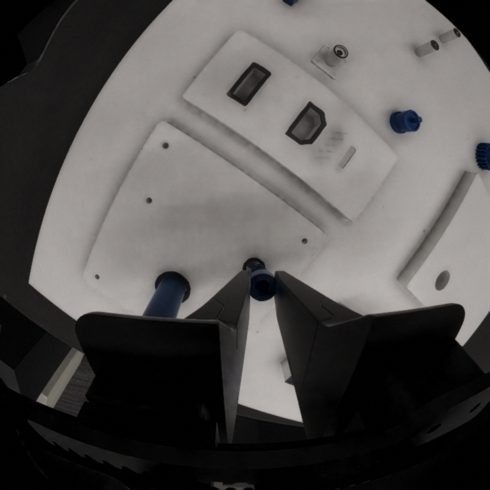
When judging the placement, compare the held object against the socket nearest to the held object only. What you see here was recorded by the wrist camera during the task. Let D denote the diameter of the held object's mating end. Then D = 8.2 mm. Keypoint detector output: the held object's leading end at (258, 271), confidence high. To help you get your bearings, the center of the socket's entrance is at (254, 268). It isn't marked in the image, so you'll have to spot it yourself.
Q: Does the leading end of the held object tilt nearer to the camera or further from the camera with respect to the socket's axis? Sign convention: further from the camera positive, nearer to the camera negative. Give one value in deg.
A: 10

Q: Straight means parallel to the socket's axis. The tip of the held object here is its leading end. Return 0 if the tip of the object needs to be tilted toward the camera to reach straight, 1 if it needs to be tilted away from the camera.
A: 0

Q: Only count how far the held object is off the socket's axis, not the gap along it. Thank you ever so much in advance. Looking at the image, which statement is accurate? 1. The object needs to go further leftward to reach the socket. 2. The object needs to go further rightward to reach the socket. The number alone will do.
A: 1

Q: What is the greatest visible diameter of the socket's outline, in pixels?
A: 16

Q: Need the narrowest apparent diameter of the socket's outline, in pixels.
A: 14

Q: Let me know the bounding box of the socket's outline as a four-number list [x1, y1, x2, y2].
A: [246, 261, 261, 275]

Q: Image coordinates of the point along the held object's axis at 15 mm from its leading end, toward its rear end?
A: (260, 279)

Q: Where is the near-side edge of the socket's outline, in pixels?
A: (252, 261)

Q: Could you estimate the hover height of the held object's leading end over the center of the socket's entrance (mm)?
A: 4.9

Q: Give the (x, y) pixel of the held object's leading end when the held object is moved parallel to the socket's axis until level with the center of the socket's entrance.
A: (257, 267)

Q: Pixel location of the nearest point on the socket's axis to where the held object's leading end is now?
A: (254, 272)
